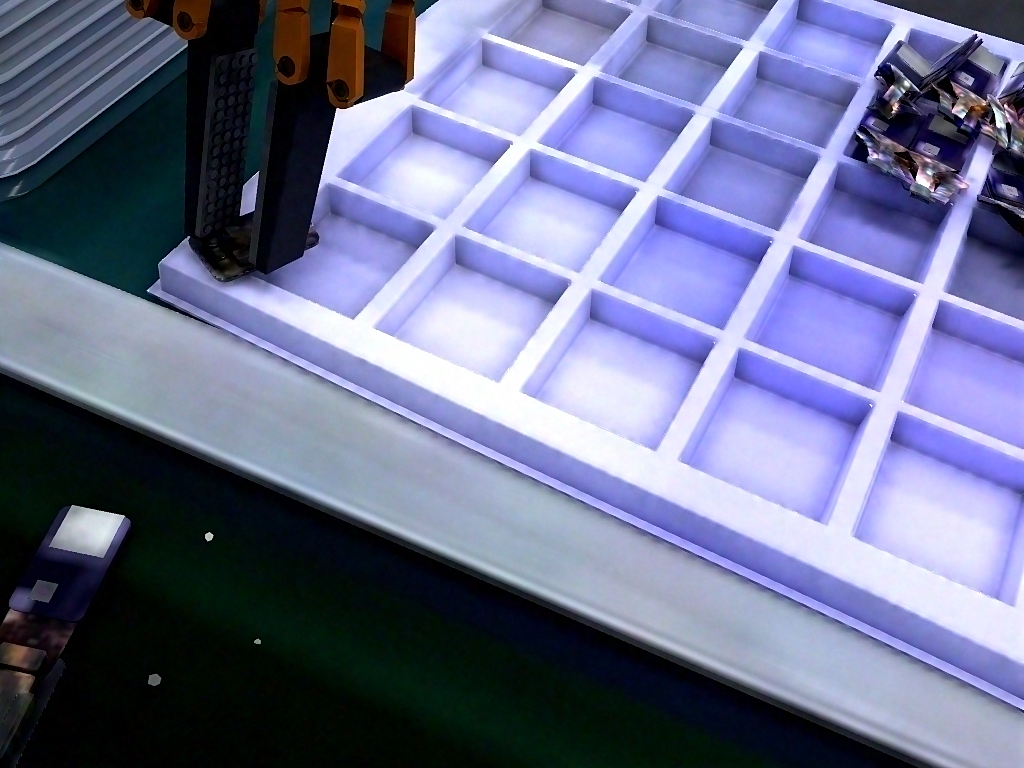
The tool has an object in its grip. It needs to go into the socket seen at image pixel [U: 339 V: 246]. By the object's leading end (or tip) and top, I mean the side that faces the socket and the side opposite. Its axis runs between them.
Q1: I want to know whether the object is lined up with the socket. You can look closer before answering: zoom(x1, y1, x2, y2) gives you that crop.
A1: zoom(0, 0, 580, 580)
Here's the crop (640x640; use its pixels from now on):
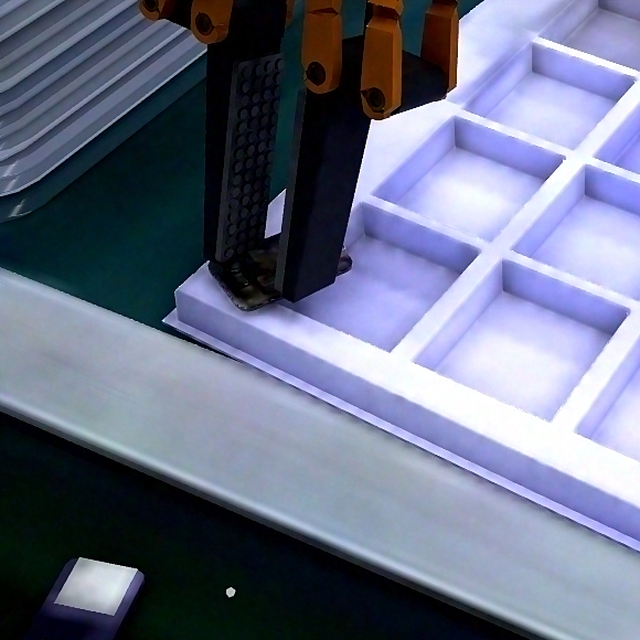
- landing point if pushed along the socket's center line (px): (281, 271)
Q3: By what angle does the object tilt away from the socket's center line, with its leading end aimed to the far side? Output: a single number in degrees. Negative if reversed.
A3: +1
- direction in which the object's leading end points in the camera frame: [-0.07, 0.65, 0.76]
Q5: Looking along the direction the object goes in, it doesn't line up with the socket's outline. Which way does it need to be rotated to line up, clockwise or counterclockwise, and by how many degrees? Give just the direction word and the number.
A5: counterclockwise 26
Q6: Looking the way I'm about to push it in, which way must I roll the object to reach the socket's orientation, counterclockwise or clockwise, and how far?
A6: Counterclockwise, 26°.
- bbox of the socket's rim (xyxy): [260, 201, 483, 352]
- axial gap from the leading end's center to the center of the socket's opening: 2.1 mm
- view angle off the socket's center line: 49°
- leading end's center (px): (281, 266)
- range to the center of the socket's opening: 39.6 cm
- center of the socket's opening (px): (374, 272)
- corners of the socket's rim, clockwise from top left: (260, 295), (361, 201), (483, 249), (390, 352)
